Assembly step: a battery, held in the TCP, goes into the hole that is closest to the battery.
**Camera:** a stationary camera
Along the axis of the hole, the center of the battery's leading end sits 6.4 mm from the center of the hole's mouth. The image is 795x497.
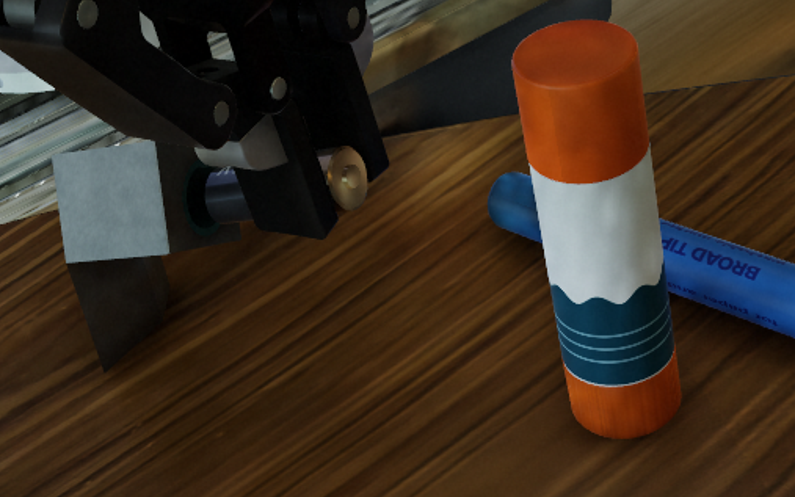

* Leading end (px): (221, 194)
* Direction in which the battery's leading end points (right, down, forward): [-0.67, 0.10, 0.74]
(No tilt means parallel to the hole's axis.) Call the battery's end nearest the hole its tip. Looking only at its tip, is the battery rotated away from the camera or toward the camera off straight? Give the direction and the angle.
Away from the camera, 8°
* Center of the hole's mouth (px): (204, 197)
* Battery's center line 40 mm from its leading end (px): (326, 179)
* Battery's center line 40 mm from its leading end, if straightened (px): (342, 181)
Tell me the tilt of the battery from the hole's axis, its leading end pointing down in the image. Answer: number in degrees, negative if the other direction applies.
+1
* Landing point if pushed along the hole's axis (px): (203, 196)
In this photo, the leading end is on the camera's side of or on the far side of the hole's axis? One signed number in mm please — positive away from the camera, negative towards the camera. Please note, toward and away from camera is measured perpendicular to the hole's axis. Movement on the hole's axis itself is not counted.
-0.3
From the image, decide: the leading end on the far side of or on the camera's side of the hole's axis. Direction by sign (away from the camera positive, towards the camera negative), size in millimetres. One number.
-0.3
